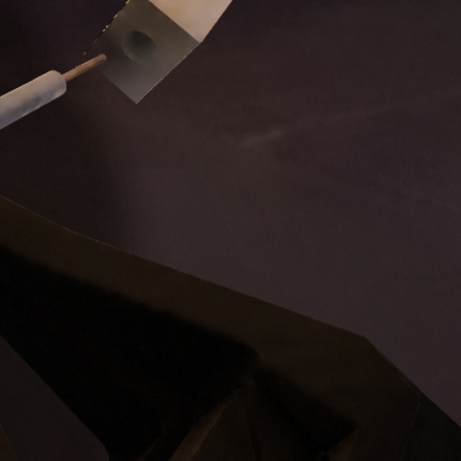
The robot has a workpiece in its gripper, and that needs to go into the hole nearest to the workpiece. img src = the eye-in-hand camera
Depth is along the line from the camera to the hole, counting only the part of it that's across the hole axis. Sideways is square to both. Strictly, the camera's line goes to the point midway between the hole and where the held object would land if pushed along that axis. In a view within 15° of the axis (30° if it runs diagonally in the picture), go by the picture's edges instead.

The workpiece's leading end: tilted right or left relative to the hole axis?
Right
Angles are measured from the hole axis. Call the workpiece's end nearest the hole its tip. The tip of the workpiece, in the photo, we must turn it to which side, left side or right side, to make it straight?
left
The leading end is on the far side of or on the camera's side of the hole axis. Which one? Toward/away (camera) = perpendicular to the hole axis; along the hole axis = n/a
Far side
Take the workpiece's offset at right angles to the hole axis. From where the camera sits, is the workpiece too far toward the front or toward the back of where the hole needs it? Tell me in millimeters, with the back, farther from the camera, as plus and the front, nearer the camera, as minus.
+7.7 mm
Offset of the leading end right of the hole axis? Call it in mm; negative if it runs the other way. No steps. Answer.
-4.1
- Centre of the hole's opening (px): (138, 47)
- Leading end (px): (103, 57)
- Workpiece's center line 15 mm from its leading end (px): (54, 83)
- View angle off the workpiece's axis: 48 deg
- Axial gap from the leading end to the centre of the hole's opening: 1.4 mm
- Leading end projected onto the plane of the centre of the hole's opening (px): (106, 53)
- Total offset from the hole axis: 8.7 mm
